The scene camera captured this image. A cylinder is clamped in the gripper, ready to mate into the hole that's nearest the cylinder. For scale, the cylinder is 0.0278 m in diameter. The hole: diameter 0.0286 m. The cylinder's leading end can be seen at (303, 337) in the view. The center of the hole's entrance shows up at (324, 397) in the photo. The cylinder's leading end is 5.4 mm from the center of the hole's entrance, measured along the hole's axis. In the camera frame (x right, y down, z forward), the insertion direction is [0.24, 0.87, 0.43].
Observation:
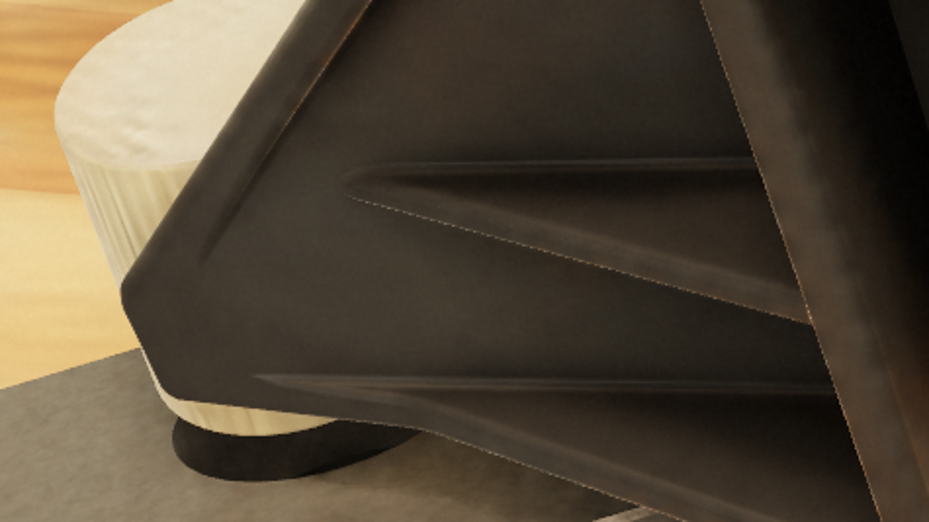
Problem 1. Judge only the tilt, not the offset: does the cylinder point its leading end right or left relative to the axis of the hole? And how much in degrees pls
2° right
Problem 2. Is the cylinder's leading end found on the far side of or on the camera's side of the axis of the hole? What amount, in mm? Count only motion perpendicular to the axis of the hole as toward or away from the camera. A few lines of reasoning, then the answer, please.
Leading end at (303, 337), hole at (324, 397)
Gap along the axis ≈ 5.4 mm
Pushed straight in, it lands at (320, 389)
Its miss has a component of 9.3 px away from the camera
Scale that way ≈ 4.79 px/mm
Offset = 9.3 / 4.79 = 1.9 mm
Answer: 1.9 mm to the far side
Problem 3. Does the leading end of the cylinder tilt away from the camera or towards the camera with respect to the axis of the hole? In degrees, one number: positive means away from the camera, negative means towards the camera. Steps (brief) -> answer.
Leading end at (303, 337)
20 mm back along its center line: (240, 159)
If it were straight, that would be at (241, 140)
The difference has a component of 14.9 px towards the camera
At about 4.2 px/mm, that's 14.9 / 4.2 = 3.5 mm
Its rear end leans asin(3.5 / 20) = 10° that way, so its leading end points away from the camera
Answer: 10
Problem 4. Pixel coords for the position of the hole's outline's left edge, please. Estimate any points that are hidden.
(172, 445)
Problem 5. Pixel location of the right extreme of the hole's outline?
(475, 350)
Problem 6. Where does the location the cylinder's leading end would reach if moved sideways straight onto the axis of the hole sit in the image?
(308, 346)
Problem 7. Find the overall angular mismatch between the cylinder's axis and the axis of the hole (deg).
10
